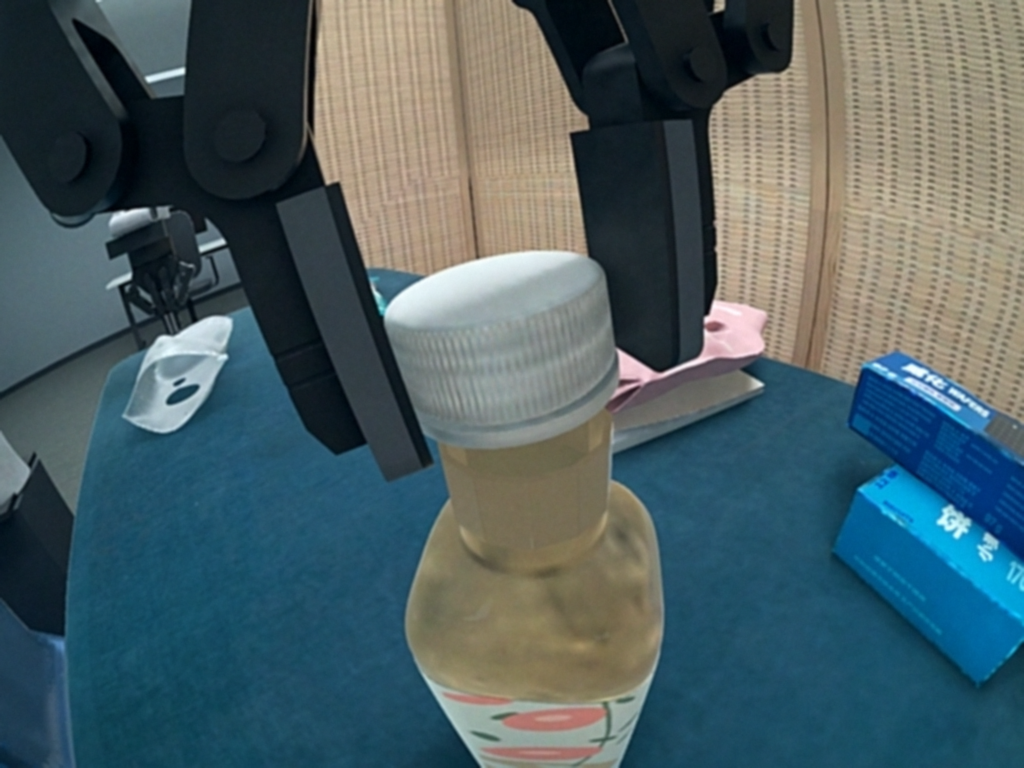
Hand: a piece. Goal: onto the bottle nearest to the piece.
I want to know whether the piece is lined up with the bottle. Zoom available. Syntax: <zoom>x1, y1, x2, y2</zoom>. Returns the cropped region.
<zoom>290, 150, 680, 540</zoom>
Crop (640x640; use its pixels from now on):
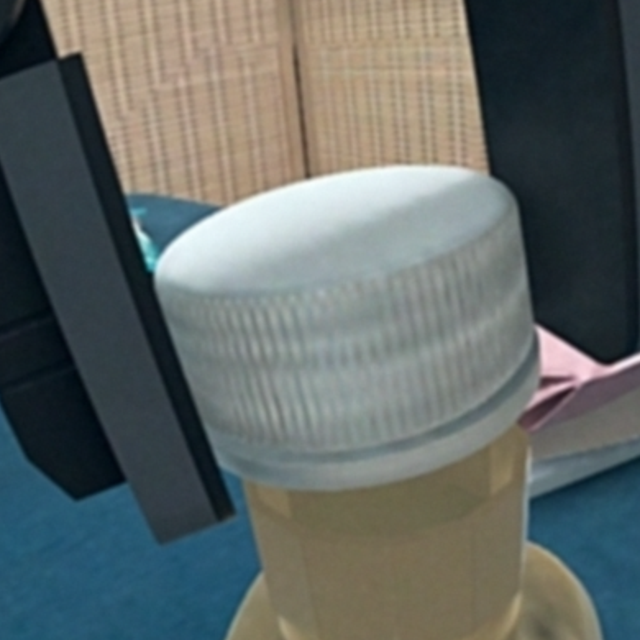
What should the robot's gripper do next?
Tilt the piece's top 6° right, pivoting on its lower end. Shift the piece 1.1 mm right and 2.9 mm to the near side. Then push it straight on.
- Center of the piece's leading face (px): x=366, y=379
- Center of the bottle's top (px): x=383, y=451
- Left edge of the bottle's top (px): x=237, y=465
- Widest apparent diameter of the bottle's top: 291 px
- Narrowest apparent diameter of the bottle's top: 164 px
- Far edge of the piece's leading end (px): x=359, y=307
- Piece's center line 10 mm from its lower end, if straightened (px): x=357, y=293
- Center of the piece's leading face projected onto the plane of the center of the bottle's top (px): x=372, y=437
